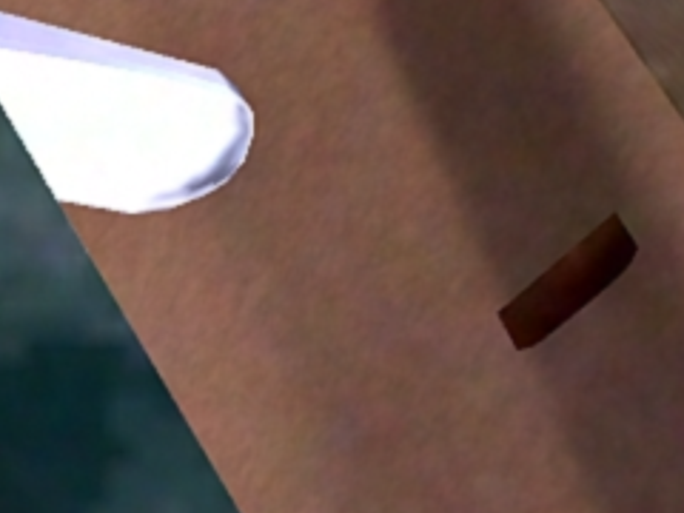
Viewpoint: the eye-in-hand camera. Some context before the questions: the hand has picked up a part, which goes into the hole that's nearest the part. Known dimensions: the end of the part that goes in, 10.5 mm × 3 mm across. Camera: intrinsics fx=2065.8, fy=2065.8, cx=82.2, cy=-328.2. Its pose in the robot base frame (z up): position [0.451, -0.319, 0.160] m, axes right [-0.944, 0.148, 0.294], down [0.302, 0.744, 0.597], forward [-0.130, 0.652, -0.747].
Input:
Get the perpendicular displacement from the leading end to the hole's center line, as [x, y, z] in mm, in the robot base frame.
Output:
[-3.3, -2.4, 4.3]
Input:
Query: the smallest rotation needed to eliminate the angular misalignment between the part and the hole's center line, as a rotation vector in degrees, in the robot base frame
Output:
[5, 3, -6]
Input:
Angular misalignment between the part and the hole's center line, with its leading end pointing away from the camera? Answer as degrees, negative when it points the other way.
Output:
1
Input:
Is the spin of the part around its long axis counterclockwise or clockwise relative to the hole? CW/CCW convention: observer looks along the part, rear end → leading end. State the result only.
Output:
counterclockwise
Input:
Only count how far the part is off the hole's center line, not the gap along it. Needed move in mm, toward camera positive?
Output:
6 mm
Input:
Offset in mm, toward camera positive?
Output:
-6 mm
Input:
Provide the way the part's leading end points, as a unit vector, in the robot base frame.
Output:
[-0.68, 0.73, -0.10]
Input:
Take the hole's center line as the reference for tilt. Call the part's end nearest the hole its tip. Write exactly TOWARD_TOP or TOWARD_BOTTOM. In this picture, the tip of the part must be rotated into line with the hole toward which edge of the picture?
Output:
TOWARD_BOTTOM
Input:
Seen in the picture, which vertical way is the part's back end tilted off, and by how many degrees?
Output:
Down, 8°
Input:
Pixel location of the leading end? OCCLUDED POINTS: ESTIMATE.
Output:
[227, 155]
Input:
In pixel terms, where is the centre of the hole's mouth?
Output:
[568, 285]
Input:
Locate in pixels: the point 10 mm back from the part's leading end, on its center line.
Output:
[112, 133]
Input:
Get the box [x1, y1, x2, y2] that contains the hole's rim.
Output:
[500, 211, 634, 350]
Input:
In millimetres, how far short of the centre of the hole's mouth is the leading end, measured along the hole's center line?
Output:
30 mm
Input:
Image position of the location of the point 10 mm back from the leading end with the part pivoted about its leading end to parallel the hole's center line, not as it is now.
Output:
[118, 108]
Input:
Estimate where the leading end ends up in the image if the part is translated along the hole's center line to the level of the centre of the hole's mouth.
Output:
[498, 270]
